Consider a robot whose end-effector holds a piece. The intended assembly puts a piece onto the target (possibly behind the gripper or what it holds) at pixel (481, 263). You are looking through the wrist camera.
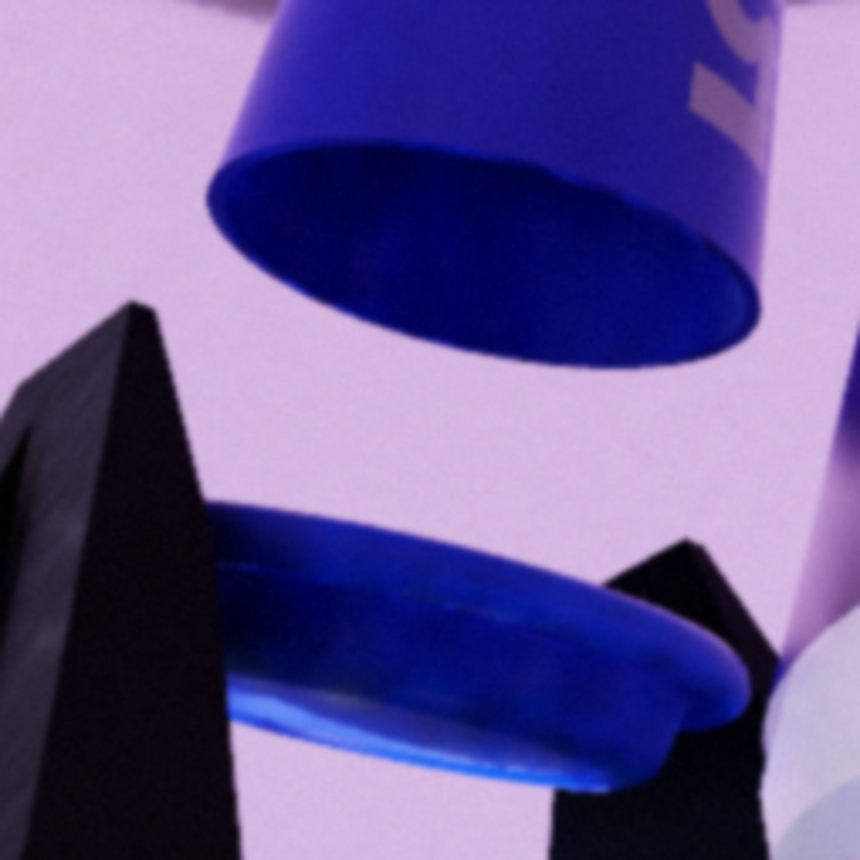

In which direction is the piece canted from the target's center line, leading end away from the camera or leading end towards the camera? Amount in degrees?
4 deg towards
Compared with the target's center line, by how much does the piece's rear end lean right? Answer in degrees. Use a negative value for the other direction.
0
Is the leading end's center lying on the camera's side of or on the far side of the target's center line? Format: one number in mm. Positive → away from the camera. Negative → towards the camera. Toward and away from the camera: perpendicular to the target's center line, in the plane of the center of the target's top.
3.5
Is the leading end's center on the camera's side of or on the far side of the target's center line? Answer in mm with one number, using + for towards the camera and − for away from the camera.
-3.5
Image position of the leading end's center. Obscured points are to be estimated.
[397, 592]
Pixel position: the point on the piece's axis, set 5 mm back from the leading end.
[376, 686]
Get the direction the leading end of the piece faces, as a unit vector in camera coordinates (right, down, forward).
[0.21, -0.92, 0.35]
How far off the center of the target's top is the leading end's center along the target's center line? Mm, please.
17.8 mm
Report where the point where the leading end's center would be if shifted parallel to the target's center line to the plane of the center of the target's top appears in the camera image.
[468, 282]
